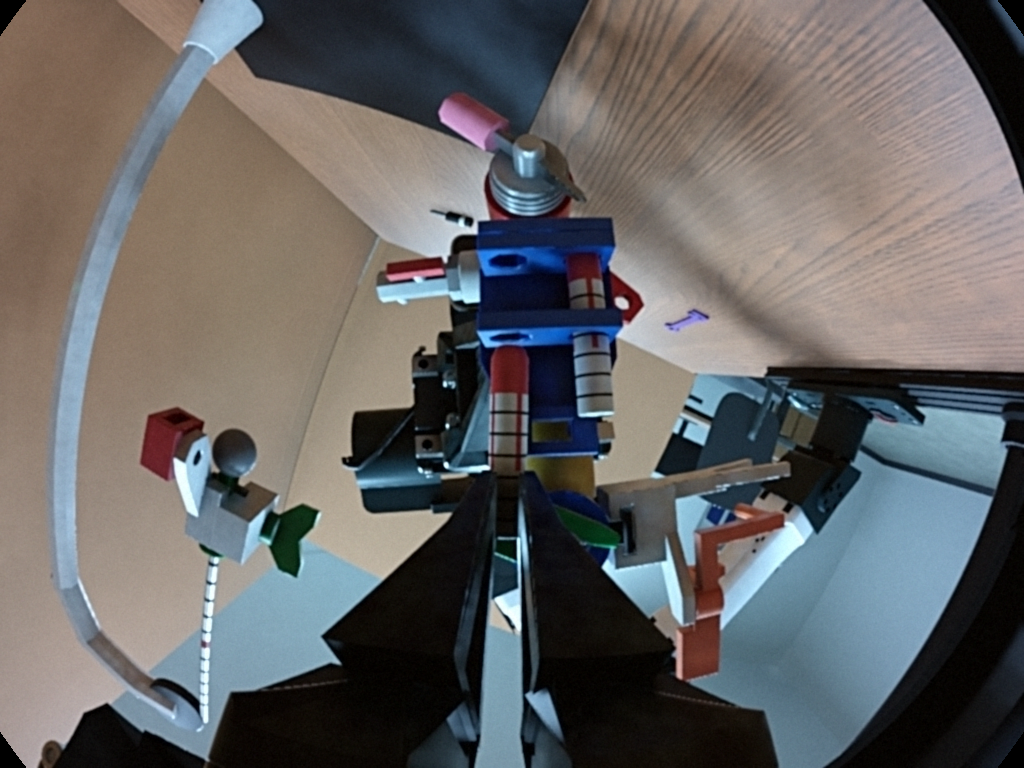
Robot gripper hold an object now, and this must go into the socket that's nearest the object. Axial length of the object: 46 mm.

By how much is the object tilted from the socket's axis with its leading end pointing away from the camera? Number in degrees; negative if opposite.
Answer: 1
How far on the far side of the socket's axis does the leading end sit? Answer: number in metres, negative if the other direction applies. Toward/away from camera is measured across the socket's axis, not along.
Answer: -0.003
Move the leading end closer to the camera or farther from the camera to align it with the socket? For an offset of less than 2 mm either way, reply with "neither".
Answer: farther
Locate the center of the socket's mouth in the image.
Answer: [510, 337]
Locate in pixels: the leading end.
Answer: [510, 346]
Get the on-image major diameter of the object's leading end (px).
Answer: 32 px
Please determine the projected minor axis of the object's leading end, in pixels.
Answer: 7 px
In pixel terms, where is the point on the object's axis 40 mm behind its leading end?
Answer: [506, 511]
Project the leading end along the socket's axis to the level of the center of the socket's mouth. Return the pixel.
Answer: [509, 335]
